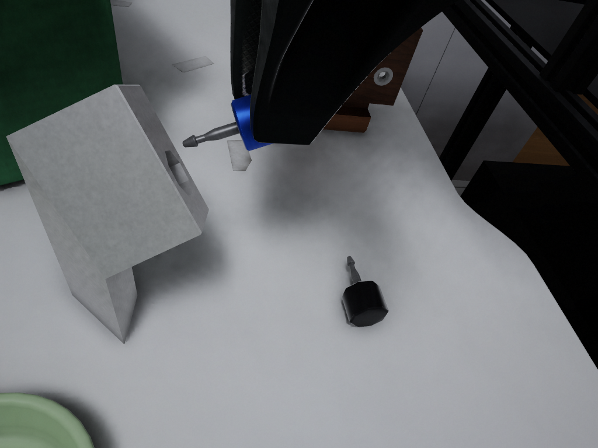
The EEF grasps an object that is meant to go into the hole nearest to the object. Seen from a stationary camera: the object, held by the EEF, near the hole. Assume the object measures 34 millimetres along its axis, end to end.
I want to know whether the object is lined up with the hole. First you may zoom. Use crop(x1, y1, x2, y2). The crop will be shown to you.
crop(120, 60, 290, 230)
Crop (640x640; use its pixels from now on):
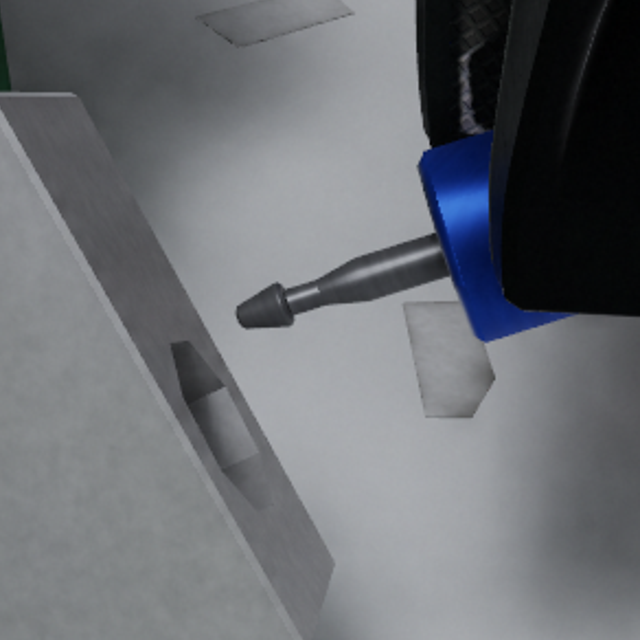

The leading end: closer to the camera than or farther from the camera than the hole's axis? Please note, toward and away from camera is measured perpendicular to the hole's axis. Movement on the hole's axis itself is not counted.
Farther

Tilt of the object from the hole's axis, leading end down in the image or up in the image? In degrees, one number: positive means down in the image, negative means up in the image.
-8

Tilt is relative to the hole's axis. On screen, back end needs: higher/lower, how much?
Higher, 8°
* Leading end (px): [238, 318]
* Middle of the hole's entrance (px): [223, 426]
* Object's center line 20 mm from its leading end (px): [452, 251]
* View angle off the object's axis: 80°
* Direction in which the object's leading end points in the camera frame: [-0.95, 0.30, -0.02]
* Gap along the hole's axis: 5 mm
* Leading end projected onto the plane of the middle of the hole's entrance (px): [187, 342]
